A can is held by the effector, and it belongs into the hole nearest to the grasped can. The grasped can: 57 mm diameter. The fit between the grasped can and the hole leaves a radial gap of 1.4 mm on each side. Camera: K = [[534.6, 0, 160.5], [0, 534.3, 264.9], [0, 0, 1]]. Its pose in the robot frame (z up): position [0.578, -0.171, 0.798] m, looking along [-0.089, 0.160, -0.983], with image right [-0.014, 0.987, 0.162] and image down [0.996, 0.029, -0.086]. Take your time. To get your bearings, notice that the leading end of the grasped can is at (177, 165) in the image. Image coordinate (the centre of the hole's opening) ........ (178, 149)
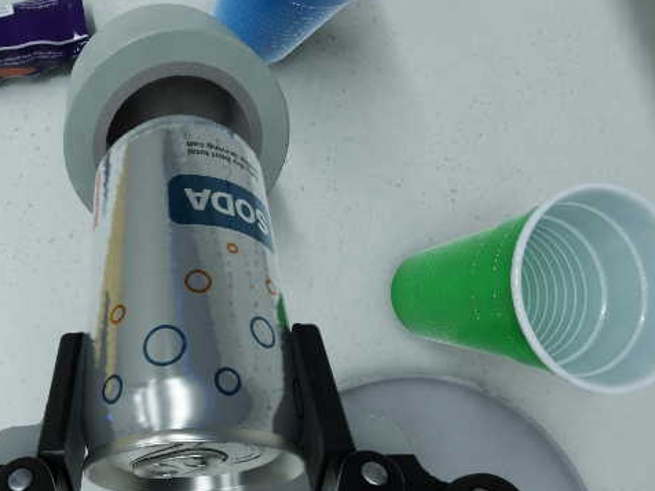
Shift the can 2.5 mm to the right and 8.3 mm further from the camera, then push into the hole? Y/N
No. Swing the can's rear end 11° to the right and 18° nearer to the camera, pivoting on its leading end. Then make that move, and push it straight in.

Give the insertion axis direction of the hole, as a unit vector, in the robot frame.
[-0.64, 0.00, -0.77]

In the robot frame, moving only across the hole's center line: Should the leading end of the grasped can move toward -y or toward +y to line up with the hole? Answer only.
+y

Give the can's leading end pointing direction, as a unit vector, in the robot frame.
[-0.87, 0.04, -0.49]

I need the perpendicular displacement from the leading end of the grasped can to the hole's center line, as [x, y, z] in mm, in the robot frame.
[5.0, 5.8, -4.1]
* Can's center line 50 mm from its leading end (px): (183, 283)
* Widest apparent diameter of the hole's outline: 147 px
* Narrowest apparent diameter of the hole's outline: 135 px
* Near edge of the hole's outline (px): (154, 80)
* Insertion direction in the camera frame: [-0.12, -0.57, 0.81]
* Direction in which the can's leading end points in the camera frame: [-0.02, -0.82, 0.57]
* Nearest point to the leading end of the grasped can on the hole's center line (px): (190, 182)
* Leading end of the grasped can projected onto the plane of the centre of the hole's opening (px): (166, 133)
